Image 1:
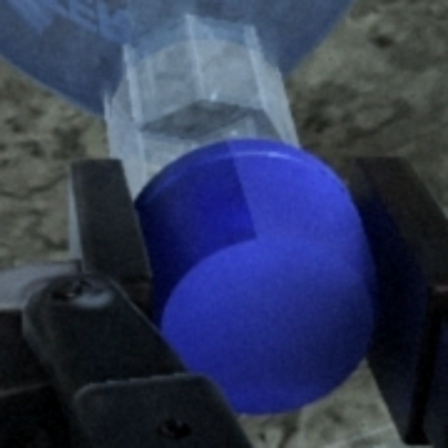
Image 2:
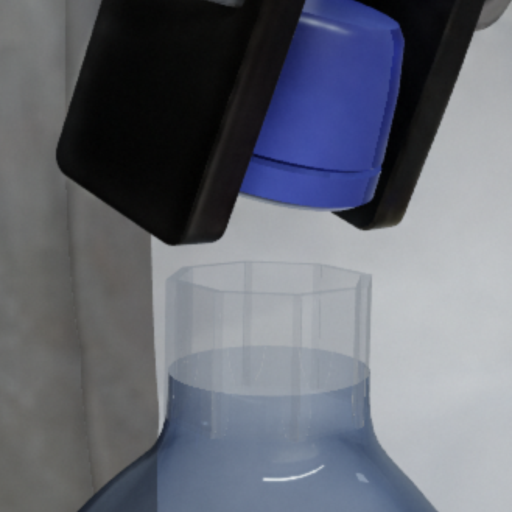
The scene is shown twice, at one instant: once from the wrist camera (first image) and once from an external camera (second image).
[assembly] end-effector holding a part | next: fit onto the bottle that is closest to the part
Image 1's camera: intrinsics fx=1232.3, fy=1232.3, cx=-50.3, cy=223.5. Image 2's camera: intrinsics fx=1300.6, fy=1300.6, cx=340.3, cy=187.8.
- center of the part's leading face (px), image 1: (236, 243)
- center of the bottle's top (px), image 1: (205, 160)
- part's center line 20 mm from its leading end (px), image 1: (263, 323)
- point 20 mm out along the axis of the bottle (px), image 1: (224, 266)
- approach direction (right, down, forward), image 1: [0.02, -0.72, 0.69]
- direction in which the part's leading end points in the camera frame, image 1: [0.05, -0.47, 0.88]
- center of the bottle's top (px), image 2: (272, 276)
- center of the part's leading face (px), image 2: (247, 163)
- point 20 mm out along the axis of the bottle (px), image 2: (275, 115)
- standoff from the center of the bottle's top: 14 mm
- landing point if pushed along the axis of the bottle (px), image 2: (245, 277)
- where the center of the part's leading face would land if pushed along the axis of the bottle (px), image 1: (222, 171)
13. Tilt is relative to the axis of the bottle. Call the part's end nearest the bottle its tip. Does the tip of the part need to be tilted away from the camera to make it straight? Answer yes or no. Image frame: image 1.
no
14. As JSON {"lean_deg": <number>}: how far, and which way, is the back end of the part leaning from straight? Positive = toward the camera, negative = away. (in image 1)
{"lean_deg": 18}
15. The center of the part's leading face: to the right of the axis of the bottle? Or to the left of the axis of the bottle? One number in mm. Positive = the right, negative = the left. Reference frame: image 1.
2
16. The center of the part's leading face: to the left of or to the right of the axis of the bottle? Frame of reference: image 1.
right
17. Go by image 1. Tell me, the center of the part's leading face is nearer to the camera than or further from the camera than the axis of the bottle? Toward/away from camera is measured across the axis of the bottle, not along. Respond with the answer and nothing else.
further
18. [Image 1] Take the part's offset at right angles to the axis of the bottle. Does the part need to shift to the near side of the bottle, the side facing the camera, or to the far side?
near
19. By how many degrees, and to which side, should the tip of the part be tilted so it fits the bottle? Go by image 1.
3° to the right
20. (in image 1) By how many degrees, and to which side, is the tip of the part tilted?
3° to the left
